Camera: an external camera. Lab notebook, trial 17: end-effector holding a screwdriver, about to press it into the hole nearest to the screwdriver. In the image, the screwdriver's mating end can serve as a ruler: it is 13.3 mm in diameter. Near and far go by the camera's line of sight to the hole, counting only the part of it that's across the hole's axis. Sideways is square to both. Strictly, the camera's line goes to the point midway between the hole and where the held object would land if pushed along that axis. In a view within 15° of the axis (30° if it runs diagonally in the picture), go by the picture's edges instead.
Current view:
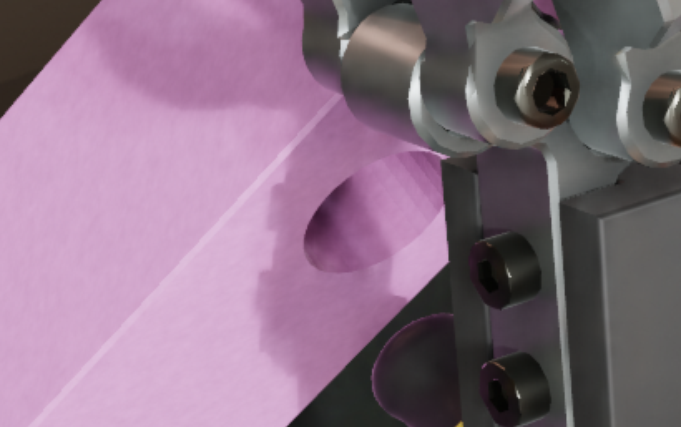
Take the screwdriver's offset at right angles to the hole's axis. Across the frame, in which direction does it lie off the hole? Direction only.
left
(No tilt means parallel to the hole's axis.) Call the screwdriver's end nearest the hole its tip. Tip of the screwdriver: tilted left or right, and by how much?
Left by 3.1°
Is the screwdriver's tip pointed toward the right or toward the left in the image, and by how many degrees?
Toward the left, 3.1°
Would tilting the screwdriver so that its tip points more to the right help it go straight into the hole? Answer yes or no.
yes
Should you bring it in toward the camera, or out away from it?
In toward the camera
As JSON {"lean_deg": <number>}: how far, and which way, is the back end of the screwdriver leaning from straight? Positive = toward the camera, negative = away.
{"lean_deg": 3.4}
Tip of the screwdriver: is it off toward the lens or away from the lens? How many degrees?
Away from the lens, 3.4°
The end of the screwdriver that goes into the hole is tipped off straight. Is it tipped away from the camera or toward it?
away
